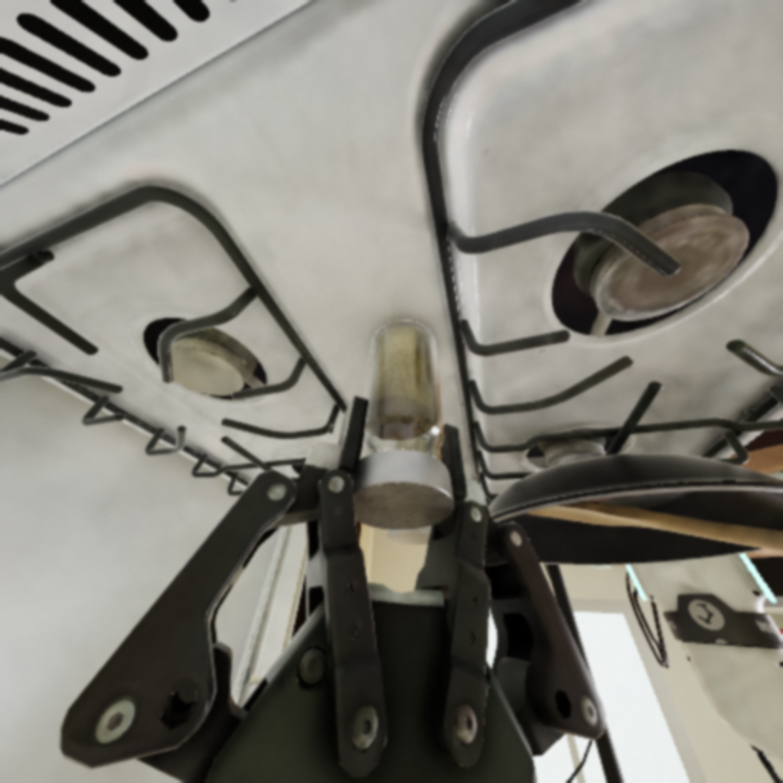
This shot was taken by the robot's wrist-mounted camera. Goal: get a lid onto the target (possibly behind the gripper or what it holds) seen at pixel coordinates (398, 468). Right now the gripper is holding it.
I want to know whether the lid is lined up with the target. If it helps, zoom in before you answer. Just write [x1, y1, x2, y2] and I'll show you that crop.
[330, 390, 490, 550]
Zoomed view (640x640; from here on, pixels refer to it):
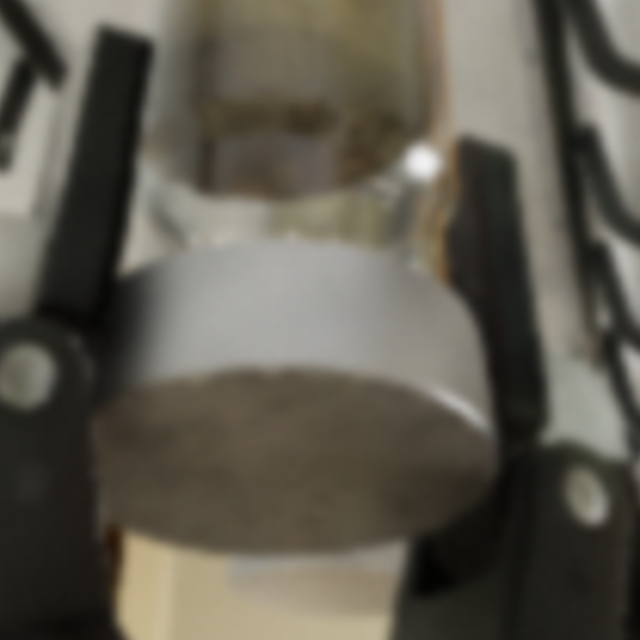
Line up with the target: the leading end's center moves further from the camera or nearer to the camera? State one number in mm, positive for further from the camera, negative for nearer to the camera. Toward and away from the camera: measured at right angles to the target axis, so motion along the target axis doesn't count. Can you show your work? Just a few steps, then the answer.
Leading end at (274, 352), target at (275, 312)
Gap along the axis ≈ 5.6 mm
Pushed straight on, it lands at (276, 305)
Its miss has a component of 7.0 px nearer to the camera
Scale that way ≈ 3.81 px/mm
Offset = 7.0 / 3.81 = 1.8 mm
Answer: 1.8
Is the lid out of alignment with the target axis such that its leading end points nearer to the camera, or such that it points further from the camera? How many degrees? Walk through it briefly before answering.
If it were straight, the lid would be seen about 67° from end-on
It's seen about 61° from end-on
Its tail end leans 67 - 61 = 6° nearer to the camera, so its leading end points further from the camera
Answer: 6° further
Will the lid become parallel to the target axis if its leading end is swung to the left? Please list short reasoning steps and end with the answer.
Leading end at (274, 352)
10 mm back along its center line: (275, 440)
If it were straight, that would be at (270, 444)
The difference has a component of 4.4 px to the right
At about 9.65 px/mm, that's 4.4 / 9.65 = 0.5 mm
Its tail end leans asin(0.5 / 10) = 3° that way, so its leading end points to the left
Answer: No
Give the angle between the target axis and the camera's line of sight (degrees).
65
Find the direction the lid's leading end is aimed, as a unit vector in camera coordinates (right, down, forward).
[0.01, -0.68, 0.73]
